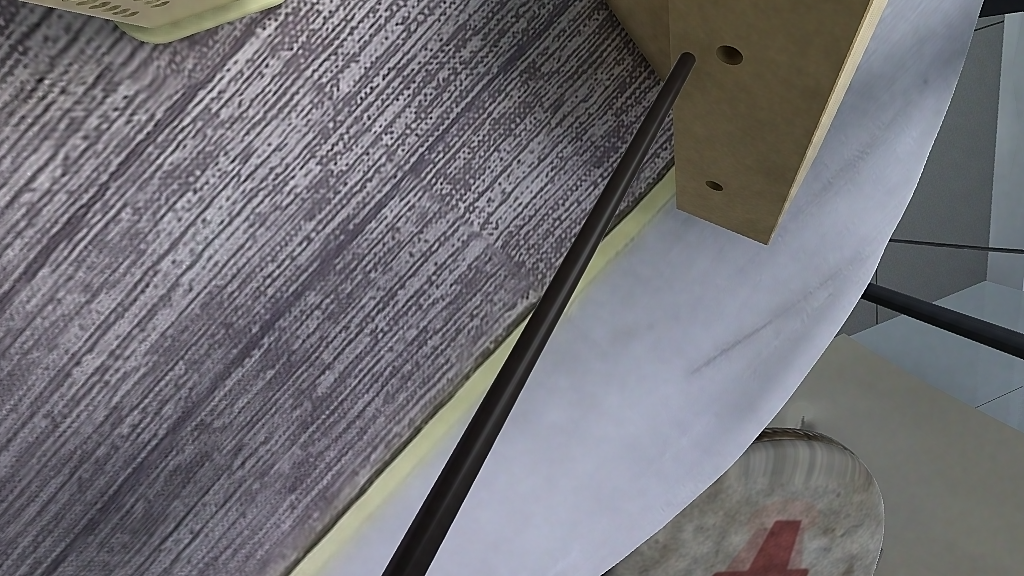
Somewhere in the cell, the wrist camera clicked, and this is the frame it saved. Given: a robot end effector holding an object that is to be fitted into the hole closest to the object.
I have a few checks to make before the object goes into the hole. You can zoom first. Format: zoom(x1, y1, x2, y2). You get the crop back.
zoom(590, 0, 800, 210)
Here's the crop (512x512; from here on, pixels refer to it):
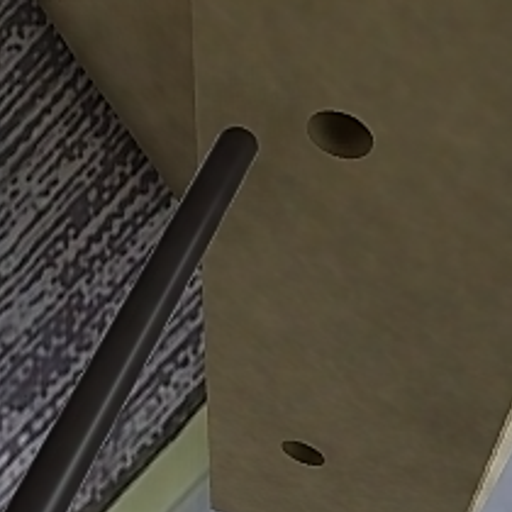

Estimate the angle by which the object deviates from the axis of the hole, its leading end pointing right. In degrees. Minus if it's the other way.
-1

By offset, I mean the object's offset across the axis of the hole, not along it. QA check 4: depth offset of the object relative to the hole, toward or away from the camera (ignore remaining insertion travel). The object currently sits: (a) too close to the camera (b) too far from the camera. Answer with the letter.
a

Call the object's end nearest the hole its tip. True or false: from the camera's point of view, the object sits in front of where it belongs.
True

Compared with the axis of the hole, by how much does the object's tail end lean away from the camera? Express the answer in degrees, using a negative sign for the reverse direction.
0

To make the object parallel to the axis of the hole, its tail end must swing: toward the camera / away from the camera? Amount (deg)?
0°

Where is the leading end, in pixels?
(242, 136)

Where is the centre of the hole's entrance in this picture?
(339, 135)

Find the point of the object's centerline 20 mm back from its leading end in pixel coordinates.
(134, 331)

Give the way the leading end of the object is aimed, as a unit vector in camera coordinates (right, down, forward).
[0.49, -0.87, 0.08]

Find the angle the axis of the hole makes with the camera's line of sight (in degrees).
56

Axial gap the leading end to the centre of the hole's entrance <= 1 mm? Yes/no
No

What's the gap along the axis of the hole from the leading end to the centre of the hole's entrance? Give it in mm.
12 mm

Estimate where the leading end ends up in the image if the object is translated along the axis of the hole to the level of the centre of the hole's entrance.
(305, 25)
